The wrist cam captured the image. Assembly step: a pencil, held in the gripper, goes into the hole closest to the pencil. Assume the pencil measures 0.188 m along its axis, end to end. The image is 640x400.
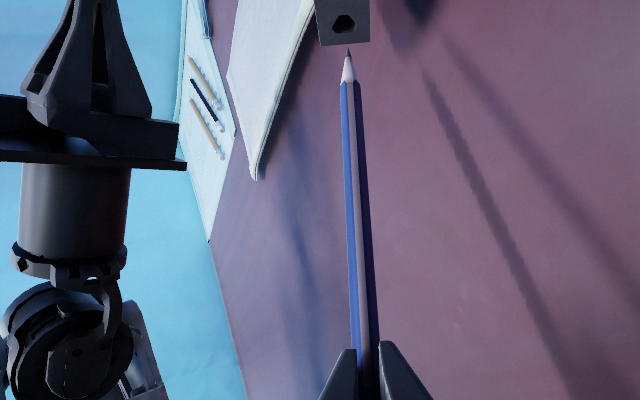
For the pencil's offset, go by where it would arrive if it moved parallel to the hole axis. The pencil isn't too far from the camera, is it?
Yes, it is.
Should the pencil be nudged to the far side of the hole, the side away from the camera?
No
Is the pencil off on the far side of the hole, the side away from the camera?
Yes
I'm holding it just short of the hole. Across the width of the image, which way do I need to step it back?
To the left.
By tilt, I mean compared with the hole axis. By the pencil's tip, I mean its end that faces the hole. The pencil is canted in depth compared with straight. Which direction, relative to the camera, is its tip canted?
Away from the camera
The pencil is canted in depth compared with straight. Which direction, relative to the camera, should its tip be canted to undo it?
Toward the camera
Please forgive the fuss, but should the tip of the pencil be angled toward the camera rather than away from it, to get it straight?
Yes
